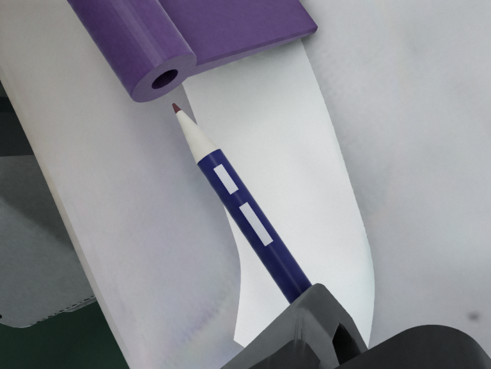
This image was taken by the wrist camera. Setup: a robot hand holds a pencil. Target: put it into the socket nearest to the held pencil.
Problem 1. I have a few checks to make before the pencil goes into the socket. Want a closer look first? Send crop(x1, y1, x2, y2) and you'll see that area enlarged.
crop(110, 20, 270, 180)
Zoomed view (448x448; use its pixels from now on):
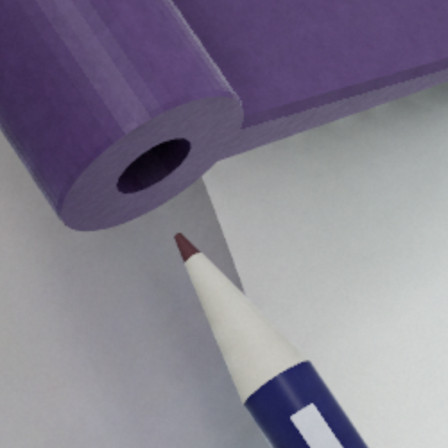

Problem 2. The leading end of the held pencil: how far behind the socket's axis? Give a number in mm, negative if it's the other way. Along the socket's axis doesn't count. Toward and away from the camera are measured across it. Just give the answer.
-5.1

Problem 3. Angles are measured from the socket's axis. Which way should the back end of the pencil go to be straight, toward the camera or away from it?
Toward the camera, by 2°.

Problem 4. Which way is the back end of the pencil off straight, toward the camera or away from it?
Away from the camera, by 2°.

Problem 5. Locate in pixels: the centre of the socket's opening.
[154, 166]

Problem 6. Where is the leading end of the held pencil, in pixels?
[176, 233]

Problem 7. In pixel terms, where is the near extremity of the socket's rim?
[144, 152]

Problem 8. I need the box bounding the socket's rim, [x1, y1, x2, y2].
[117, 138, 190, 193]

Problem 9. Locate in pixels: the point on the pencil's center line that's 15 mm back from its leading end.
[261, 360]

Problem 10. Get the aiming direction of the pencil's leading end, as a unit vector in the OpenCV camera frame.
[-0.56, -0.82, 0.10]

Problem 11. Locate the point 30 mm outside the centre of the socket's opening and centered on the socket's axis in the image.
[317, 409]

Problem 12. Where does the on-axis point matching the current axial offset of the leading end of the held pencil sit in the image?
[201, 236]

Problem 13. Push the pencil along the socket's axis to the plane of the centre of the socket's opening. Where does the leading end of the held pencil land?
[127, 160]

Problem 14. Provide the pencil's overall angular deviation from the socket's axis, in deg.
2
